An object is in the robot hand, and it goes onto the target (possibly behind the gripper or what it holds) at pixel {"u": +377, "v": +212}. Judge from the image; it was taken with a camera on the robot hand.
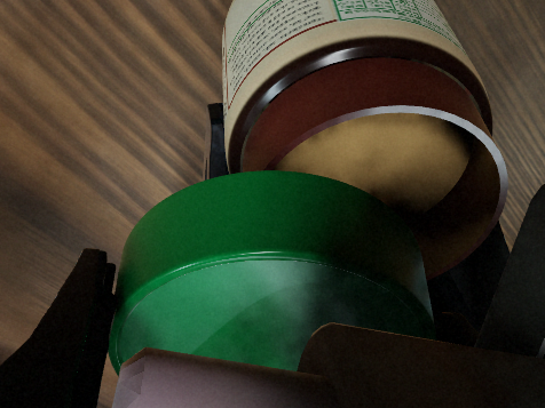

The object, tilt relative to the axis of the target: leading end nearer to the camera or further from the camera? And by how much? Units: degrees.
0°
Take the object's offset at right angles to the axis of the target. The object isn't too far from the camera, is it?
Yes, it is.
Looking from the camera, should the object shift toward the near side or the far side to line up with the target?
Near side
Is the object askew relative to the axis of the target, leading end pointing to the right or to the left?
right
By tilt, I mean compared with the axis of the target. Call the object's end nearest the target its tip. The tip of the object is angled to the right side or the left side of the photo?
It is angled to the right side.
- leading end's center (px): [270, 281]
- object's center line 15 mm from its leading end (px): [270, 337]
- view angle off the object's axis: 51°
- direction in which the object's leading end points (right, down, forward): [0.02, -0.69, 0.73]
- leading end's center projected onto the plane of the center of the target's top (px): [267, 250]
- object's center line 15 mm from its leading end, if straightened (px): [276, 336]
